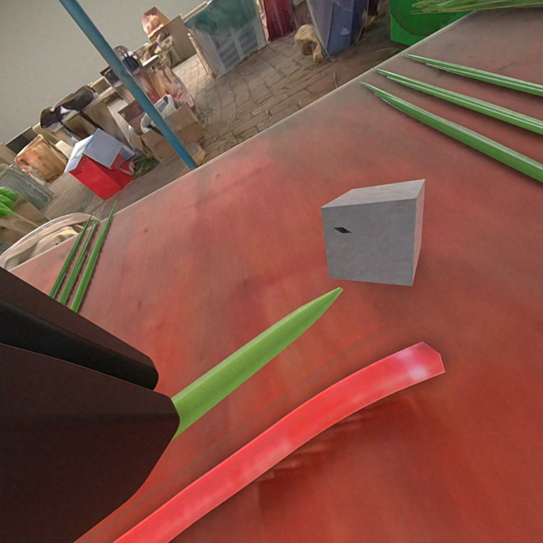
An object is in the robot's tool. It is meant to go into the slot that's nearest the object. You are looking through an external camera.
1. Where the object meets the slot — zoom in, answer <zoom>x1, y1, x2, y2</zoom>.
<zoom>240, 210, 430, 400</zoom>
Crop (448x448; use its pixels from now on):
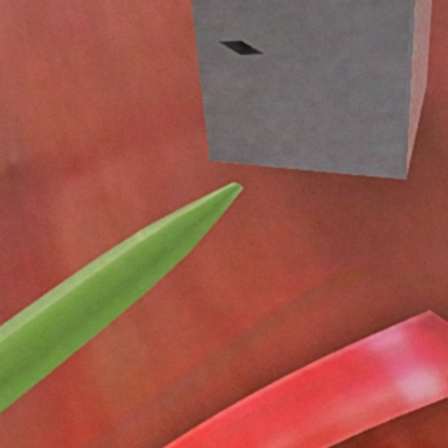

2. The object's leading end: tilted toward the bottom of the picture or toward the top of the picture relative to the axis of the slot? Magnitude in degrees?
up, 4°

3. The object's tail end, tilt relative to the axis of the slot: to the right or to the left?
left

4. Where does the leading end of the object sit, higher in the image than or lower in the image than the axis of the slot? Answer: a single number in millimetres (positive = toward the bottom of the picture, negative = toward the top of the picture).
6.1
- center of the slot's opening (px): (240, 47)
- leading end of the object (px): (239, 184)
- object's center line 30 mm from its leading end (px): (31, 343)
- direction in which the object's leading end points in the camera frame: [0.75, -0.41, 0.52]
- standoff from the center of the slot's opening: 25.9 mm
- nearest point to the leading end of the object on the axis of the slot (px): (167, 115)
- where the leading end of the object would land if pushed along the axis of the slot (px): (296, 99)
